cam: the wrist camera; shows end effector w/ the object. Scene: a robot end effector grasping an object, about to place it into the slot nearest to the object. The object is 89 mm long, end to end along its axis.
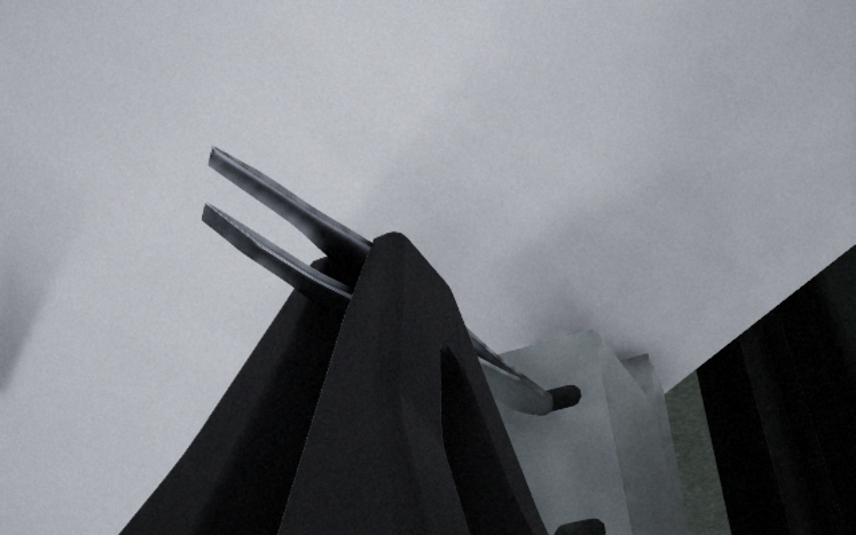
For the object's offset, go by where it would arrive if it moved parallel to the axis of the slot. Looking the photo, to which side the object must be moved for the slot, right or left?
Right
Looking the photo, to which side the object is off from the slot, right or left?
Left
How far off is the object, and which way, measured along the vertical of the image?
2 mm toward the bottom
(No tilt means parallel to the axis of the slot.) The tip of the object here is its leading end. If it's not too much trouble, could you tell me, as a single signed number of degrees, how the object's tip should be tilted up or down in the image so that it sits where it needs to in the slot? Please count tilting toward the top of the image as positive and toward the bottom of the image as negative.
-2°
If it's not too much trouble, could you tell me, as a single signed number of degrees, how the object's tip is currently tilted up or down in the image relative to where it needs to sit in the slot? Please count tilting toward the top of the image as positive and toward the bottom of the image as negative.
+2°
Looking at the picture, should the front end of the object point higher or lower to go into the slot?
lower
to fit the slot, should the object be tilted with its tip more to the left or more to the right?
left
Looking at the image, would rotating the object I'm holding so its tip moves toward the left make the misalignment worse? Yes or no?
No
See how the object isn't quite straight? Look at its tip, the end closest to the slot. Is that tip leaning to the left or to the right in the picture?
Right
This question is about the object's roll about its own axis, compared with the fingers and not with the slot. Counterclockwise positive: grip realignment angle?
+8°
